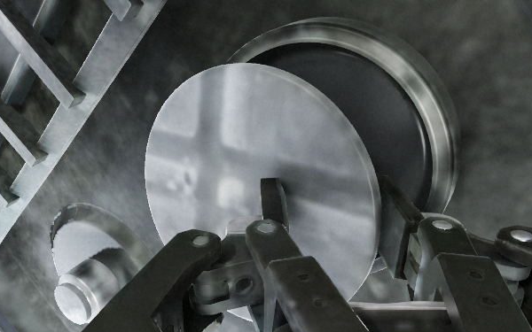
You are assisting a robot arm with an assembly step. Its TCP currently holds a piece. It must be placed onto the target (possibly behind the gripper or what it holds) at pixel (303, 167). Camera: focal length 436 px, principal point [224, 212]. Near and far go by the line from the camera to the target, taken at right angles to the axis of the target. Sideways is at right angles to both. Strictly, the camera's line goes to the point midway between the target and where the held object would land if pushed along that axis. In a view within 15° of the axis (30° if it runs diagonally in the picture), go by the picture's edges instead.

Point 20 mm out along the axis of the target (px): [285, 182]
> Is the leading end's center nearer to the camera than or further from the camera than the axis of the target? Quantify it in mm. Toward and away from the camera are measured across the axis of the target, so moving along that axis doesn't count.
Further, 10.7 mm
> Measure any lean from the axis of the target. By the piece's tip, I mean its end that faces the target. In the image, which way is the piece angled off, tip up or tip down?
Tip down
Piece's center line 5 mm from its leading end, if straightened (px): [242, 207]
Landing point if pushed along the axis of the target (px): [283, 173]
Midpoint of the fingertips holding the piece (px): [321, 199]
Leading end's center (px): [248, 202]
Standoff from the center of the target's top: 34.7 mm
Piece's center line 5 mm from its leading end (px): [241, 206]
